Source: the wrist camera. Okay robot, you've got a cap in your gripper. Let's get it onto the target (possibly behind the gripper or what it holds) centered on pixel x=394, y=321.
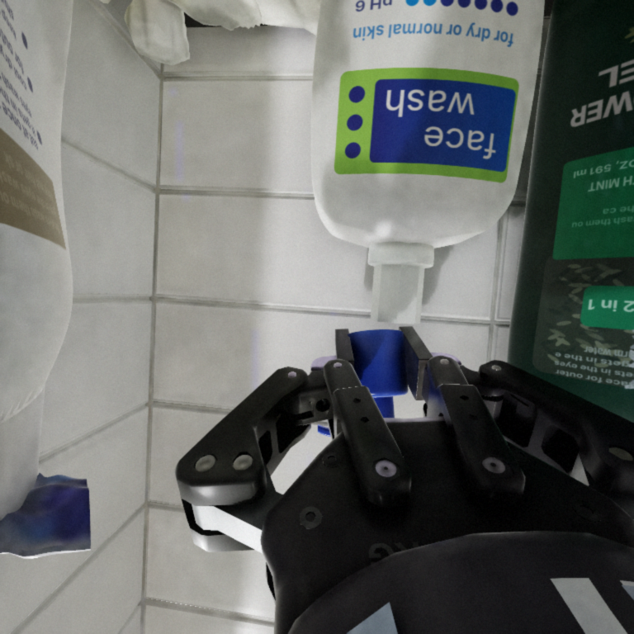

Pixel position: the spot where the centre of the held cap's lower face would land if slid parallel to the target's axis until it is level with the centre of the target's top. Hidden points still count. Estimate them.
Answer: (375, 320)

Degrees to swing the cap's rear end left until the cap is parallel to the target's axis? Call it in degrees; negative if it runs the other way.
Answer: 9

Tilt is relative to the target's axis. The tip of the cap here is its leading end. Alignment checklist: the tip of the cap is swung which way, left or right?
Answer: left

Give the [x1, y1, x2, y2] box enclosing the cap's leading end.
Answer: [345, 329, 403, 338]

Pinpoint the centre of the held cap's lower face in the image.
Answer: (374, 334)

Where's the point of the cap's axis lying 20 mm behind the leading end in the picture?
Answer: (376, 372)

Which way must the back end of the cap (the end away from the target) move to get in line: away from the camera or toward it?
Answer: Away from the camera

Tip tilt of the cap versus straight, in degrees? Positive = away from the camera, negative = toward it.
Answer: +14°

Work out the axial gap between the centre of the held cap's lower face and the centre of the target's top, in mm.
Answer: 7.3

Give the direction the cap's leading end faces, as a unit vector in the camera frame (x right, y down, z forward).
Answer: [-0.03, -0.98, 0.21]

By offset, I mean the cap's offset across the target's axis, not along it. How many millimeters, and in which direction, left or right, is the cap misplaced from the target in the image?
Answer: 10.0 mm, left
